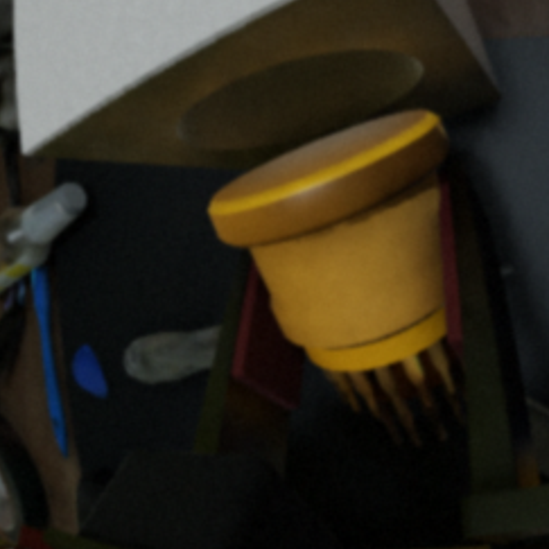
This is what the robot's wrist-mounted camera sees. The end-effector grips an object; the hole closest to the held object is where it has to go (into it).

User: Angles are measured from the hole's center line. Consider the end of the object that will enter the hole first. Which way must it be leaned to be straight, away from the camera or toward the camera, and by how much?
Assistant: Away from the camera, 19°
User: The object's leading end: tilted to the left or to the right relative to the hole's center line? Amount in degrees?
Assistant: 7° left
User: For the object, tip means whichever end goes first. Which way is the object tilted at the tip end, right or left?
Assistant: Left
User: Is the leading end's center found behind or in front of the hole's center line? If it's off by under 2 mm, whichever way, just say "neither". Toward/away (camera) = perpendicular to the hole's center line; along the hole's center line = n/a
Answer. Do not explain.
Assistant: neither
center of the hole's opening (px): (301, 107)
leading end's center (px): (318, 151)
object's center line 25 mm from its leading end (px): (358, 249)
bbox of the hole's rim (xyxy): [176, 49, 422, 149]
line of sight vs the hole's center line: 73°
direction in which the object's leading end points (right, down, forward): [-0.36, -0.91, -0.20]
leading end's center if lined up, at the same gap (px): (313, 153)
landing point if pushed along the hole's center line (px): (306, 105)
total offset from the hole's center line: 1.4 mm
